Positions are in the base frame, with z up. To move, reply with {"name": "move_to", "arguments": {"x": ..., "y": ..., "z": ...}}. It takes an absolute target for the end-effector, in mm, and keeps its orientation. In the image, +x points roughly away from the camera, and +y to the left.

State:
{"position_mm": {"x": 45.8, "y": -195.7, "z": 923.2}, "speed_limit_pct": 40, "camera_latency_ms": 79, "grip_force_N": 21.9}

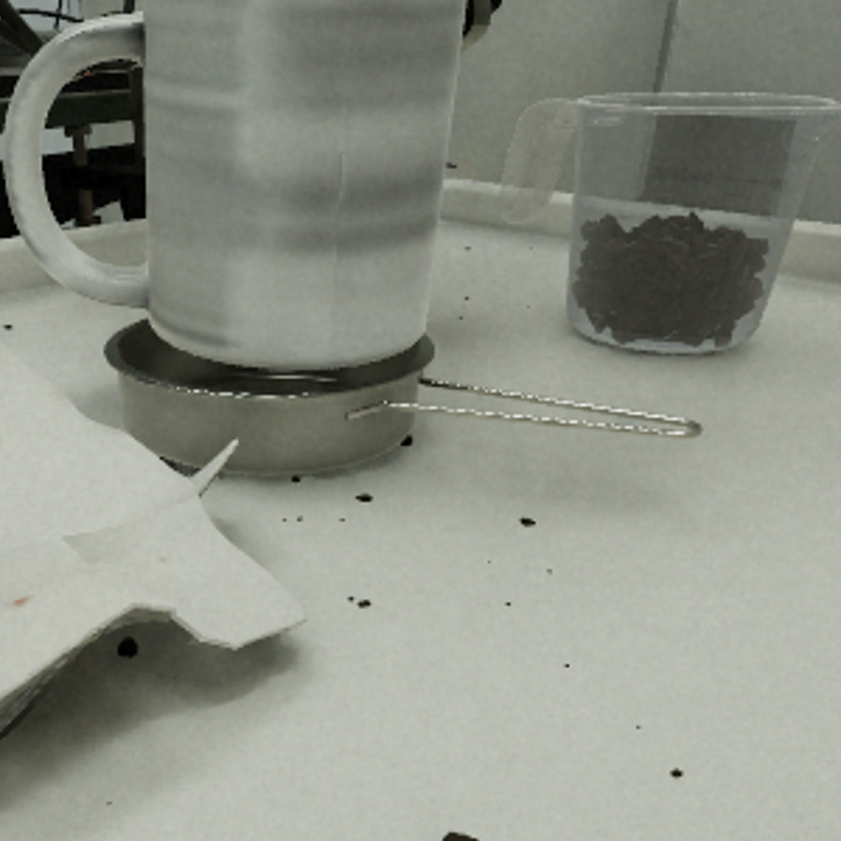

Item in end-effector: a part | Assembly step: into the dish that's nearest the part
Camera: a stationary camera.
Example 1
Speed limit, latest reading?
40%
